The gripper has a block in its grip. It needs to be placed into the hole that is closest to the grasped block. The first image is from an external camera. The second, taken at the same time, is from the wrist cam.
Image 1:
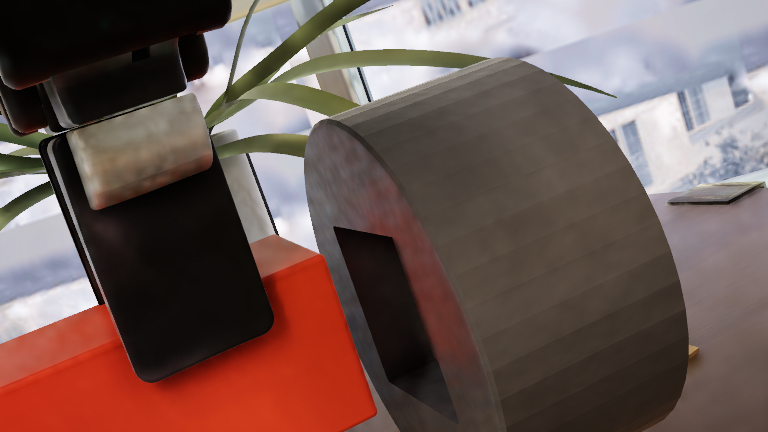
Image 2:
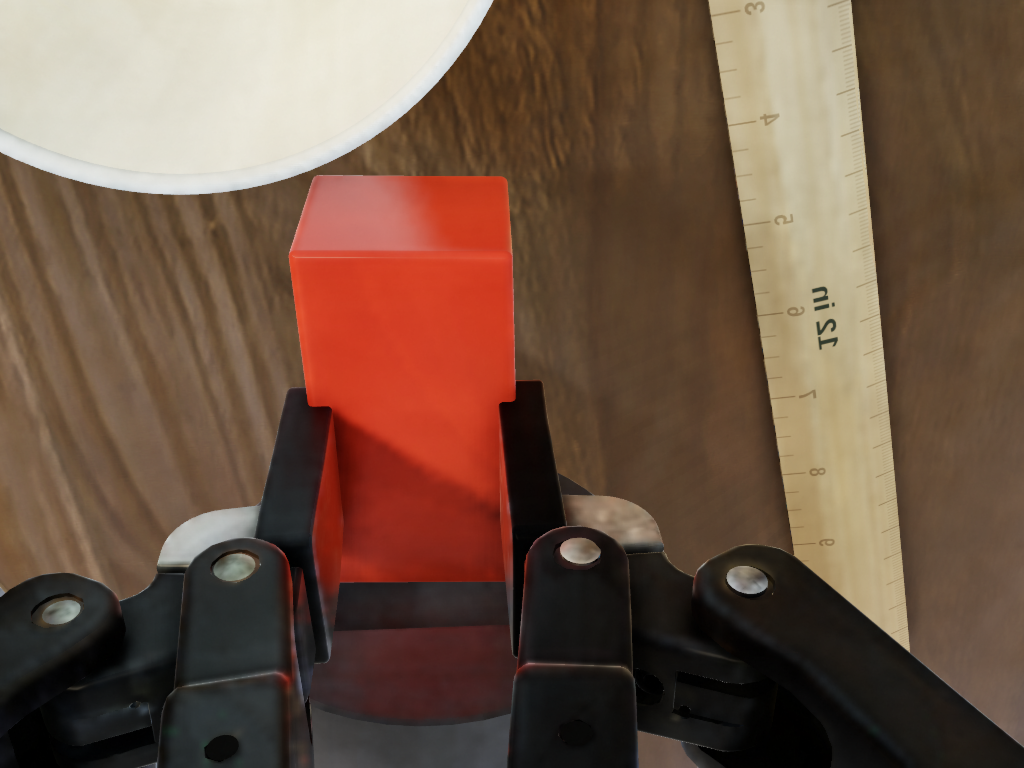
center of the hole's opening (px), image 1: [391, 317]
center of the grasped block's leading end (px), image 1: [324, 317]
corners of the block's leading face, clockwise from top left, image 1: [275, 232], [325, 253], [380, 415], [324, 370]
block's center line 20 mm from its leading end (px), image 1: [217, 364]
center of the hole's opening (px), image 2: [429, 561]
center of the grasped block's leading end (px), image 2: [428, 527]
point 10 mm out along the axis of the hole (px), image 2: [429, 516]
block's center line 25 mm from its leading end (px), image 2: [424, 400]
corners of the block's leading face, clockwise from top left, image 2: [347, 477], [514, 477], [519, 584], [329, 585]
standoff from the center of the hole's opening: 0.0114 m
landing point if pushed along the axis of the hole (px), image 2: [428, 580]
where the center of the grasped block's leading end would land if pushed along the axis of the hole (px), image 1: [382, 292]
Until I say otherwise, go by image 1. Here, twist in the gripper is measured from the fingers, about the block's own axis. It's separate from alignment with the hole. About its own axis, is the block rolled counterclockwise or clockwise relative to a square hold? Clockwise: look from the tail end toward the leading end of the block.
clockwise
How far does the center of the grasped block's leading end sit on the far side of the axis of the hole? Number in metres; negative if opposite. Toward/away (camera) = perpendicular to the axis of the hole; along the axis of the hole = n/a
-0.0016
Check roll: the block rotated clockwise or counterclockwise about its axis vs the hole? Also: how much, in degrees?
3° clockwise
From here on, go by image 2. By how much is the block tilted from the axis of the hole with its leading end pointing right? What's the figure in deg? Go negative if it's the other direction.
+1
